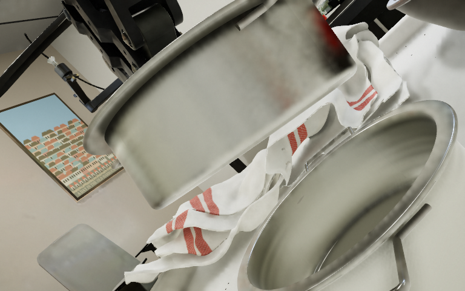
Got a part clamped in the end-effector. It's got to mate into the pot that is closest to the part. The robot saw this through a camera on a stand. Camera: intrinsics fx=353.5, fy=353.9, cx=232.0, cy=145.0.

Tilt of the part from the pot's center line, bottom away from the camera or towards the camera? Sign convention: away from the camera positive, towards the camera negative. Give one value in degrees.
-4
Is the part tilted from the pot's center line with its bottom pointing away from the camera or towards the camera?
Towards
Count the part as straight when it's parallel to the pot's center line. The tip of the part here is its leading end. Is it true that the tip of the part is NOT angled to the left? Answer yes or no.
no
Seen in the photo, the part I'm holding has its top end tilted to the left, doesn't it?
No
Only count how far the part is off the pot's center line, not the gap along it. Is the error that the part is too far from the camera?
No
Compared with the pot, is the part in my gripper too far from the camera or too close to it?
It's too close to the camera.
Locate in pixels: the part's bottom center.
(255, 142)
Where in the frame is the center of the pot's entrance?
(328, 192)
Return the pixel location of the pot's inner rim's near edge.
(371, 229)
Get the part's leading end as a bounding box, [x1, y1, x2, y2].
[156, 70, 359, 212]
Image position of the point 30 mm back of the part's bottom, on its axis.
(208, 74)
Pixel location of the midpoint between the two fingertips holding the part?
(217, 136)
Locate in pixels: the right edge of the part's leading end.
(354, 74)
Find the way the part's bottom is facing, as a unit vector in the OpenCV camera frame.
[0.57, 0.82, -0.02]
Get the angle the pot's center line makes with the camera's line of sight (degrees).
72 degrees
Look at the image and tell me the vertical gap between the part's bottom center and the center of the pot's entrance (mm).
33.0 mm
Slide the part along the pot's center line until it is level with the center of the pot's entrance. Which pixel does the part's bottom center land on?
(319, 206)
